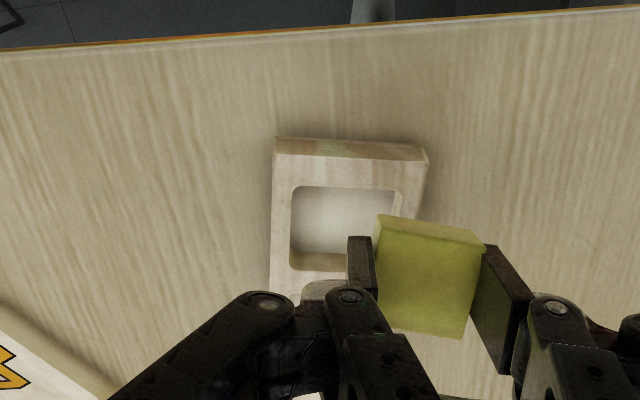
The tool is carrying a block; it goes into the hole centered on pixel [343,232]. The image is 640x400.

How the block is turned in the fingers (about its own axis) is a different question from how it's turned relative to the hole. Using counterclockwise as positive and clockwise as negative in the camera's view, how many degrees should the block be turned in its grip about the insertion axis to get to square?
+7°
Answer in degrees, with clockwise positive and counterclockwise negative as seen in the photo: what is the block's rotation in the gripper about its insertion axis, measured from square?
+7°
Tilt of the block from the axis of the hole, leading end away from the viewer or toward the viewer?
Away
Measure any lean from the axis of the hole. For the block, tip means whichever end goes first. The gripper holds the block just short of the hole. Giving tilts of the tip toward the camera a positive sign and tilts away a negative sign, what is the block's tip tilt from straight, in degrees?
-19°
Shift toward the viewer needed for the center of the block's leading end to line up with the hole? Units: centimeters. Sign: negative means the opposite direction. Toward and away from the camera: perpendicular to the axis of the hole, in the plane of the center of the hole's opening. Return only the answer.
-0.2
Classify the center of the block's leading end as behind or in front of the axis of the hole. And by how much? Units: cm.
In front, 0.2 cm
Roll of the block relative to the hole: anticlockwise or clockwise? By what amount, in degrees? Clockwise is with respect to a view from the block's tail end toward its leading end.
Clockwise, 6°
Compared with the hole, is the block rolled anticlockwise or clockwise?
Clockwise
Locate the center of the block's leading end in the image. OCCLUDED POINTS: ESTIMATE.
(414, 265)
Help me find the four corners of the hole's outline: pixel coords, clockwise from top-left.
(292, 185), (404, 191), (387, 274), (286, 270)
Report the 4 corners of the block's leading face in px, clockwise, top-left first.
(376, 212), (473, 229), (450, 316), (357, 299)
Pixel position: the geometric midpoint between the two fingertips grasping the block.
(417, 267)
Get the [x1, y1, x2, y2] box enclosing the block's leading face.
[357, 212, 473, 316]
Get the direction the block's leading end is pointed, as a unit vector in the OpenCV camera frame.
[0.02, -0.25, 0.97]
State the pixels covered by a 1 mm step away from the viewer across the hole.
2.2
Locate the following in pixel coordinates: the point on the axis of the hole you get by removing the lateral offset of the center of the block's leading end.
(349, 281)
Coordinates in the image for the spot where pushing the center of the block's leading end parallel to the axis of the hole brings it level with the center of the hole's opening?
(400, 217)
